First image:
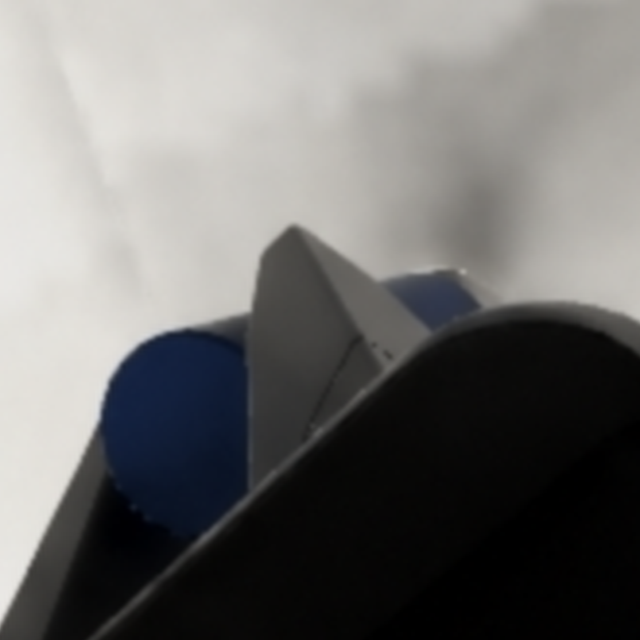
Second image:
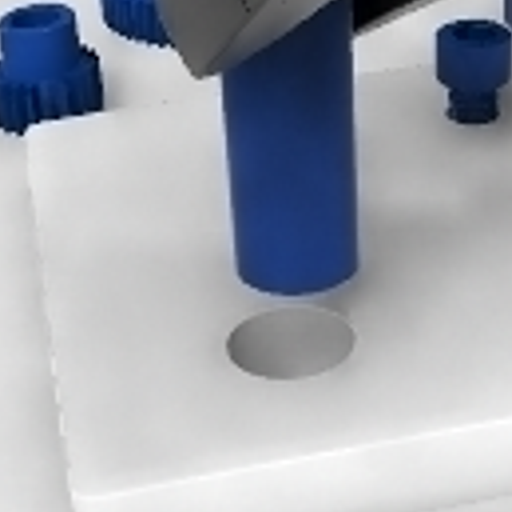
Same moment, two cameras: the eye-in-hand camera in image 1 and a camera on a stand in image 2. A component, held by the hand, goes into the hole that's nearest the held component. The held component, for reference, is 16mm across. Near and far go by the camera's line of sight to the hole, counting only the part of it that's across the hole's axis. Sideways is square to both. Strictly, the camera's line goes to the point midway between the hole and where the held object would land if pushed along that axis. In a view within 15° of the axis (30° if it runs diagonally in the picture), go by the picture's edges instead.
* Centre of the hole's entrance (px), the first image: (444, 348)
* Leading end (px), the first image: (423, 352)
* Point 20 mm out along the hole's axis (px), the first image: (374, 389)
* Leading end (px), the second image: (298, 268)
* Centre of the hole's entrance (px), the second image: (290, 340)
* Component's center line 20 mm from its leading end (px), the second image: (289, 122)
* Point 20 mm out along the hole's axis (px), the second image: (280, 206)
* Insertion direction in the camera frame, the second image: [0.00, 0.75, 0.67]
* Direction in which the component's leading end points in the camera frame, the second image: [0.01, 0.79, 0.61]
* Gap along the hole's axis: 10 mm
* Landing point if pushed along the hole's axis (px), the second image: (302, 333)
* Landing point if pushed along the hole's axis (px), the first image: (456, 333)
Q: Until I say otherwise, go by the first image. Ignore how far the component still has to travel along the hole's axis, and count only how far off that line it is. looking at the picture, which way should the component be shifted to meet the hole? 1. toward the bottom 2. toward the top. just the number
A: 1
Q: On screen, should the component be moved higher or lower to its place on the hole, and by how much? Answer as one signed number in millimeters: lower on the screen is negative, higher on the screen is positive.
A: -1 mm
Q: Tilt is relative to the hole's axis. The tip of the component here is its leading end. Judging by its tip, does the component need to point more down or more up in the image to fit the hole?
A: up
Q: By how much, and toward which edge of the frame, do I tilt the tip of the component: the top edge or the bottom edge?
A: 4° toward the top edge
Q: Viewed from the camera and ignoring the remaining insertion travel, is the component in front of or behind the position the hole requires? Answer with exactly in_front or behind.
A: in_front
